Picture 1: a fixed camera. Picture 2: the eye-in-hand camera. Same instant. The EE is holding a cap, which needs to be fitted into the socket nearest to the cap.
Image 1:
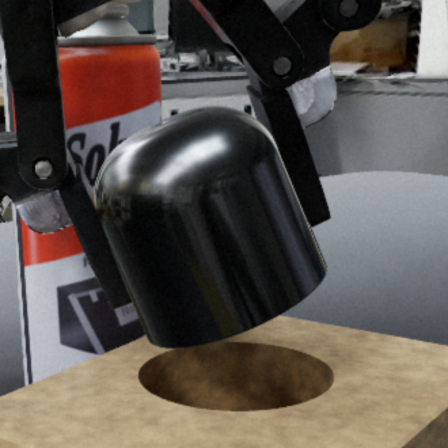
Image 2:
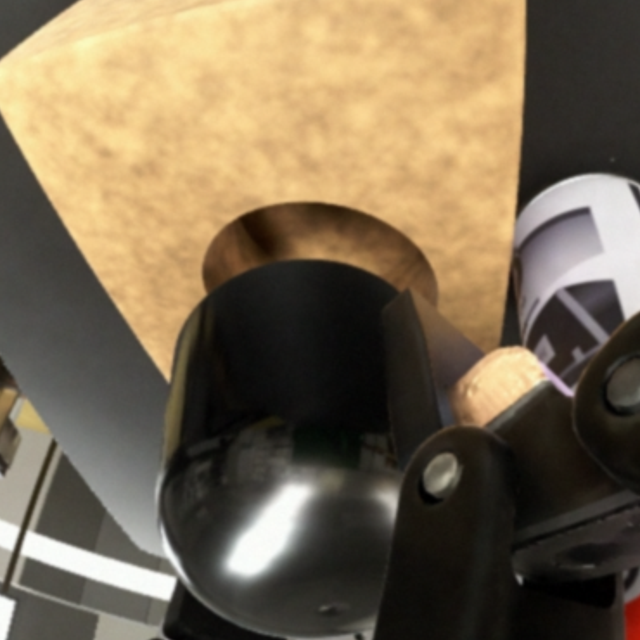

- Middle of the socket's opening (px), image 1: x=234, y=373
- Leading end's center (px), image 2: x=302, y=373
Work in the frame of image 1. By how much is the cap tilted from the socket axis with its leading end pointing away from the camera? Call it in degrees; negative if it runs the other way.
+4
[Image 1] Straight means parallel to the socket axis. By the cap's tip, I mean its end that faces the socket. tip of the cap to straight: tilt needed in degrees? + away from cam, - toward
-4°
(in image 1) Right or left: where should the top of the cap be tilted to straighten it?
right
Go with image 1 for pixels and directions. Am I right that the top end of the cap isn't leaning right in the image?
Yes
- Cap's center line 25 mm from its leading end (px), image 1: x=200, y=218
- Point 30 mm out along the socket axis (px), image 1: x=235, y=270
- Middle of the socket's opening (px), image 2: x=318, y=296
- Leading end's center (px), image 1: x=235, y=300
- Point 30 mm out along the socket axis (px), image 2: x=297, y=409
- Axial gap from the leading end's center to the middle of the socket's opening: 21.7 mm
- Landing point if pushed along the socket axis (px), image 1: x=235, y=373
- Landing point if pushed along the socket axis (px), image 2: x=316, y=294
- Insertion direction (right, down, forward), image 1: [0.03, 0.95, 0.30]
